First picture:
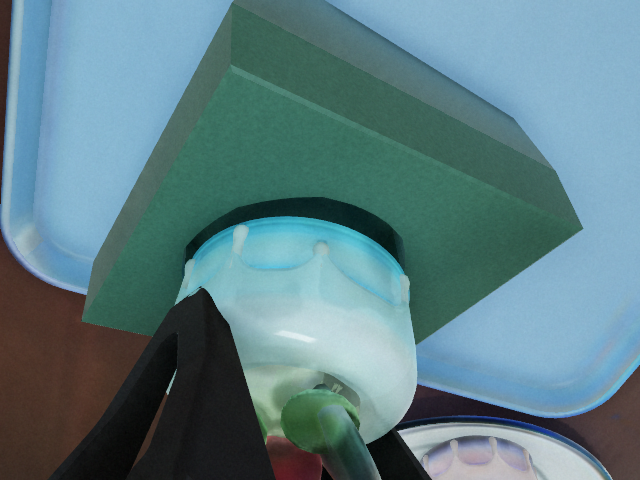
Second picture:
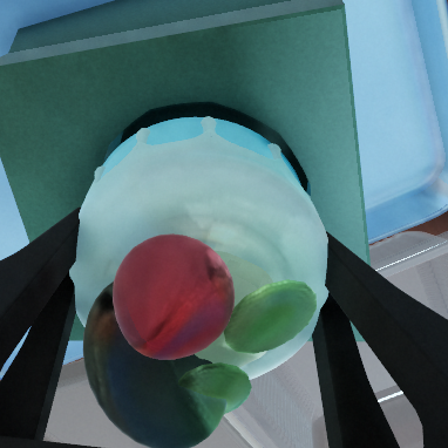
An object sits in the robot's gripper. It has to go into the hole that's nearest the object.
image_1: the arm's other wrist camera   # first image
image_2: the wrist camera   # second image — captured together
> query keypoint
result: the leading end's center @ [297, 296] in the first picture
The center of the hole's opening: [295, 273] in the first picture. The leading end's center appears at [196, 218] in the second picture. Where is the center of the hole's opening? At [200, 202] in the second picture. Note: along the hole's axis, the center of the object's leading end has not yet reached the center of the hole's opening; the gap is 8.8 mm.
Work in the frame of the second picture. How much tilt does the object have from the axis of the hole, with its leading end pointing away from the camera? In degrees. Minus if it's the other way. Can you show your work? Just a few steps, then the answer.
Leading end at [196, 218]
50 mm back along its center line: [198, 339]
If it were straight, that would be at [158, 341]
The difference has a component of 12.7 px toward the camera
At about 3.47 px/mm, that's 12.7 / 3.47 = 3.7 mm
Its rear end leans asin(3.7 / 50) = 4° that way, so its leading end points away from the camera
Answer: +4

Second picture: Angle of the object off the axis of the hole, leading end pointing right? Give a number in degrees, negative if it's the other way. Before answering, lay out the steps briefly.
Leading end at [196, 218]
50 mm back along its center line: [198, 339]
If it were straight, that would be at [158, 341]
The difference has a component of 37.7 px right
At about 4.7 px/mm, that's 37.7 / 4.7 = 8.0 mm
Its rear end leans asin(8.0 / 50) = 9° that way, so its leading end points left
Answer: -9
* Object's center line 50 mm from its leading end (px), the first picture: [278, 460]
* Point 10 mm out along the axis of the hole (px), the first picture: [296, 300]
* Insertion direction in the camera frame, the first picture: [-0.08, -0.78, 0.62]
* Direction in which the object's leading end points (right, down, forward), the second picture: [0.06, -0.33, 0.94]
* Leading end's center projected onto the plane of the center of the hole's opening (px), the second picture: [200, 204]
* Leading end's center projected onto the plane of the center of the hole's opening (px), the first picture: [296, 272]
